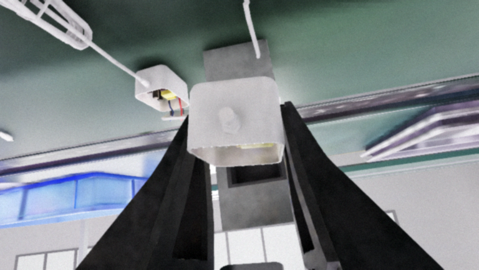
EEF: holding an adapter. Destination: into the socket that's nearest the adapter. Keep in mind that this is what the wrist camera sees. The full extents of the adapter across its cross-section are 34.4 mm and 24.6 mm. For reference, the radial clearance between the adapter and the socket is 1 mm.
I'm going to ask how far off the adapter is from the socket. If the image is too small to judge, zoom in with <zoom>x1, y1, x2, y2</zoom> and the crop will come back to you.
<zoom>210, 60, 370, 220</zoom>
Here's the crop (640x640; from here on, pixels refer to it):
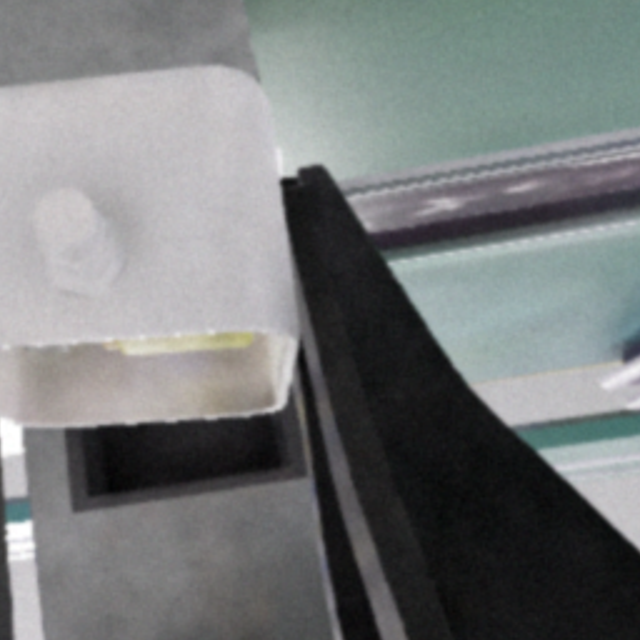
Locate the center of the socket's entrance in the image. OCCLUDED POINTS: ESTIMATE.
(177, 408)
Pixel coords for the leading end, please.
(145, 332)
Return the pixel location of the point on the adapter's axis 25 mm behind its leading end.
(120, 279)
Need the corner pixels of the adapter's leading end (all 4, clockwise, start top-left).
(39, 255), (246, 237), (261, 415), (43, 429)
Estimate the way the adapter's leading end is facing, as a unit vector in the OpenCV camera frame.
[0.14, 0.26, 0.96]
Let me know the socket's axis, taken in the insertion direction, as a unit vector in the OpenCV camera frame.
[0.13, 0.28, 0.95]
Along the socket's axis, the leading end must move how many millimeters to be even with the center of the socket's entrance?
Unclear from nearly end-on: probably 39 to 57 mm. A look from the side would help.
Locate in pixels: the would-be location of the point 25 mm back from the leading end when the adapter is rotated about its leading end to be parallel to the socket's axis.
(122, 275)
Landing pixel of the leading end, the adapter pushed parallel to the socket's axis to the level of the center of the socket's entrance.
(172, 396)
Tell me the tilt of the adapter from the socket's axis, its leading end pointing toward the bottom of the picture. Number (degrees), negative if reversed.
-1
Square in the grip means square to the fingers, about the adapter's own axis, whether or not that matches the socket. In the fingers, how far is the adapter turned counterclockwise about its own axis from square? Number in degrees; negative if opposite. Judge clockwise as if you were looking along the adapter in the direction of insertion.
-3
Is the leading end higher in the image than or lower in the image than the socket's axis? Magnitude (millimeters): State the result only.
2.2 mm higher
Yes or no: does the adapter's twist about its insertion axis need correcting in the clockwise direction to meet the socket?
No
